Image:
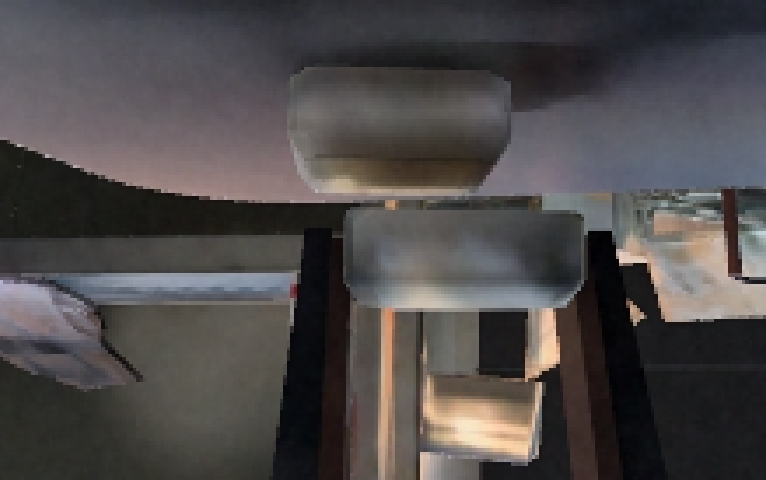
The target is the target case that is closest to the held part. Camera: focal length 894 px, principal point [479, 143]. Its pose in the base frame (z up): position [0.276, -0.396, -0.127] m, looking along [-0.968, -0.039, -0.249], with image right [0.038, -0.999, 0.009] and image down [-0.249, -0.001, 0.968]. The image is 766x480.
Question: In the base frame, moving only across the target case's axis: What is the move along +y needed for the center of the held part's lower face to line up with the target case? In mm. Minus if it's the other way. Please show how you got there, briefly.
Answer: Move right ≈ -9.8 mm, along [-0.02, -1.00, 0.00]
Move farther from the camera ≈ 8.5 mm, along [-1.00, 0.02, 0.00]
y: -9.8 × -1.0 + 8.5 × 0.02 = 10.0 mm
Final answer: 10.0
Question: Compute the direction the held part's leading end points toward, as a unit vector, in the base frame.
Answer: [0.16, -0.02, -0.99]
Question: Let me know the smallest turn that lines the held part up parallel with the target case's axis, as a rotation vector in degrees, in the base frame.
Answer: [1, 9, 0]
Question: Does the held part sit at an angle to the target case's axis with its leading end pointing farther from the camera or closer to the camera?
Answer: Closer
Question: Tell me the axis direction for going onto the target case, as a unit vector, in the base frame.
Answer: [0.00, 0.00, -1.00]
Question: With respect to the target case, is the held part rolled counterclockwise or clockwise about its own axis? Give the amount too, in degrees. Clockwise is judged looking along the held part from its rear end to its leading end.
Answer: 1 deg counterclockwise
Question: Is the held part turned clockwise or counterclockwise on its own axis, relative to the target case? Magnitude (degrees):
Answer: 1 deg counterclockwise
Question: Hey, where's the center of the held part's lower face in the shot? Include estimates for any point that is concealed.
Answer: [458, 211]
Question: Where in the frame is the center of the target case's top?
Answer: [396, 179]
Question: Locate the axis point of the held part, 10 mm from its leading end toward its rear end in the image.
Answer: [457, 278]
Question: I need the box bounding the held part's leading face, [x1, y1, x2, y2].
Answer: [343, 207, 593, 214]
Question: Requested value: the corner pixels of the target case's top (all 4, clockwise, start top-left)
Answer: [297, 155], [502, 159], [475, 198], [307, 195]
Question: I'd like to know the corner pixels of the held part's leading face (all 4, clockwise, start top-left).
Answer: [343, 207], [593, 211], [546, 214], [350, 211]
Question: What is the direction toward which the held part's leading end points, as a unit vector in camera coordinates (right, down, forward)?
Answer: [0.01, -1.00, 0.09]
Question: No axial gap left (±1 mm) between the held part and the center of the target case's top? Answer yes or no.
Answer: No
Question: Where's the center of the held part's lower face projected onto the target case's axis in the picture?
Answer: [396, 220]
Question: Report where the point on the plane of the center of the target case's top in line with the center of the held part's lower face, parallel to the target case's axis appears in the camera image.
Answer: [458, 167]
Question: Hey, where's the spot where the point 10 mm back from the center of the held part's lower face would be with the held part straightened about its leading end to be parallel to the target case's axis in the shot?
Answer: [459, 277]
